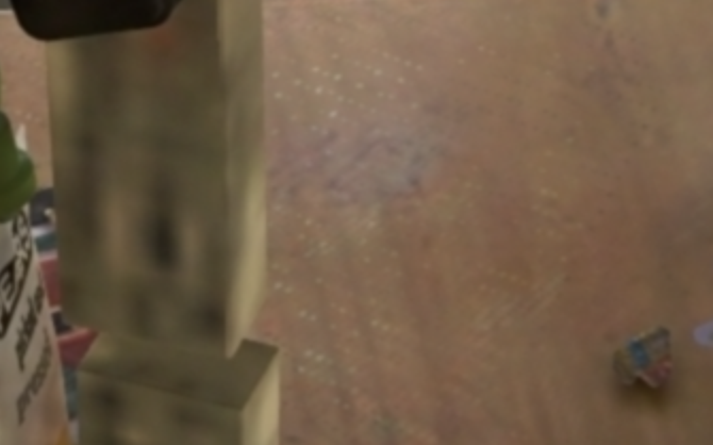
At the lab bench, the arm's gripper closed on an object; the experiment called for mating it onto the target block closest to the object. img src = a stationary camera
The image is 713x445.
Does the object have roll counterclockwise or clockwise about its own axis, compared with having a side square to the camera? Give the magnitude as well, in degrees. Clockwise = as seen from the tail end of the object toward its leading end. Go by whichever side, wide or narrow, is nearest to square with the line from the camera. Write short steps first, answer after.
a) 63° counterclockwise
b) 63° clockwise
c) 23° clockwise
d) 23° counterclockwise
Across its leading end, its midline runs from (80, 292) to (250, 328)
Square to the camera, that would run from (73, 315) to (256, 305)
So it's rolled about 23° clockwise
=> c
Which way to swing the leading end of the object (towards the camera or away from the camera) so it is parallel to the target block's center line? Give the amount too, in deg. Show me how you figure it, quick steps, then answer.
If it were straight, the object would be seen about 51° from end-on
It's seen about 51° from end-on
Its tail end leans 51 - 51 = 0°
=> 0°
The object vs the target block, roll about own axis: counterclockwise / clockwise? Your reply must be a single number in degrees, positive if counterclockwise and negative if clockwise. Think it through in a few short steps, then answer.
Across its leading end, its midline runs from (80, 292) to (250, 328)
Matched to the target block, that would run from (81, 291) to (250, 329)
So it's rolled about 1° counterclockwise
=> 1
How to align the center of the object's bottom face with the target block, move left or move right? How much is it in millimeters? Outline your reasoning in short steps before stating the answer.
Leading end at (165, 310), target block at (178, 356)
Gap along the axis ≈ 8.0 mm
Pushed straight on, it lands at (166, 355)
Its miss has a component of 12.2 px left
Scale that way ≈ 7.23 px/mm
Offset = 12.2 / 7.23 = 1.7 mm
=> 1.7 mm right
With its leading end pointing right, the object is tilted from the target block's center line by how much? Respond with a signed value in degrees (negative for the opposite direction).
1
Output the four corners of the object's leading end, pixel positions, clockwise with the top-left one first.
(100, 261), (269, 295), (231, 361), (59, 325)
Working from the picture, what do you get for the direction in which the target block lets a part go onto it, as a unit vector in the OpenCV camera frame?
[0.00, 0.78, 0.62]
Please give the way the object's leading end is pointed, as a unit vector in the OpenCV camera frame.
[0.02, 0.79, 0.61]
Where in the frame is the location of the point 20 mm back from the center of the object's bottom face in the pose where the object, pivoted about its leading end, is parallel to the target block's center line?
(162, 194)
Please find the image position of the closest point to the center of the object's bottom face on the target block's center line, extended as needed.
(177, 311)
